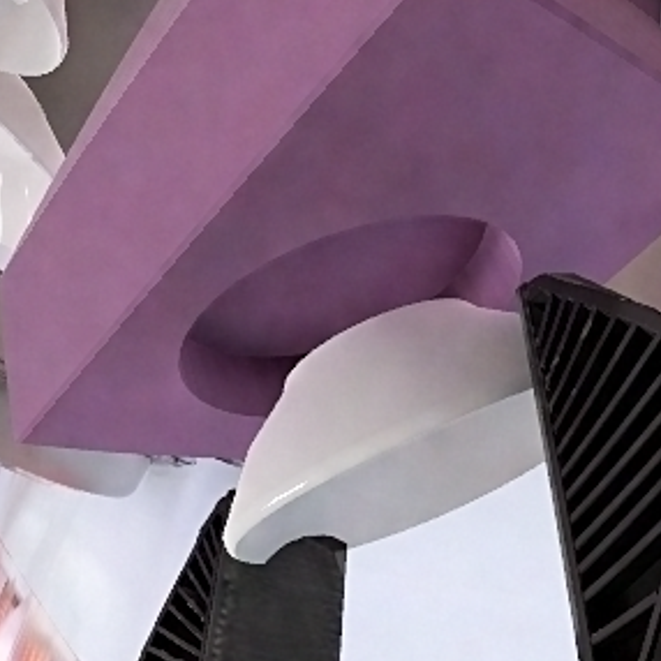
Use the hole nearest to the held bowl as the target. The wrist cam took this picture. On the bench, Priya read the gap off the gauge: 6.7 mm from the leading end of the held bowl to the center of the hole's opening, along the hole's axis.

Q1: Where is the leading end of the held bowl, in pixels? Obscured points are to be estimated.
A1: [383, 356]
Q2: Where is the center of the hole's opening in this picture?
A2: [357, 331]
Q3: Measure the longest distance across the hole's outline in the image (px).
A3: 359
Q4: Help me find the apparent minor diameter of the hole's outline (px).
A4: 169
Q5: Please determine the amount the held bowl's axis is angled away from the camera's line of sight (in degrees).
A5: 70
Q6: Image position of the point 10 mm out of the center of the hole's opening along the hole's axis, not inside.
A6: [376, 380]
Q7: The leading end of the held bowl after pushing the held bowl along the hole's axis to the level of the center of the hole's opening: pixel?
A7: [370, 324]
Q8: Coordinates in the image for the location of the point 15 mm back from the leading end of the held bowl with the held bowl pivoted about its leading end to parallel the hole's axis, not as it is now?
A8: [415, 432]
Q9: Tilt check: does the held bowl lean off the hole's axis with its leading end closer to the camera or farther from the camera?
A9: Closer
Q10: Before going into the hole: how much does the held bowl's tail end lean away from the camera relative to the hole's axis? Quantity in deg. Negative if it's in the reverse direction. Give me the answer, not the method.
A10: +5
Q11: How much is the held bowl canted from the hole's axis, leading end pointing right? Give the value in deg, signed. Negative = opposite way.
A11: -2
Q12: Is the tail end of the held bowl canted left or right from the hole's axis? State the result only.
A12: Right
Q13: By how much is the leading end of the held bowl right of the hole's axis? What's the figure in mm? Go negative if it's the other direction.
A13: +3
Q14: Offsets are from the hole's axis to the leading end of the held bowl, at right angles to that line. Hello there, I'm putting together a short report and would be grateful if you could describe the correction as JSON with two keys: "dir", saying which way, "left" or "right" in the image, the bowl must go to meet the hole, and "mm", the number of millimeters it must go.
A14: {"dir": "left", "mm": 3}
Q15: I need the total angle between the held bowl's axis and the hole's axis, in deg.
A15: 5
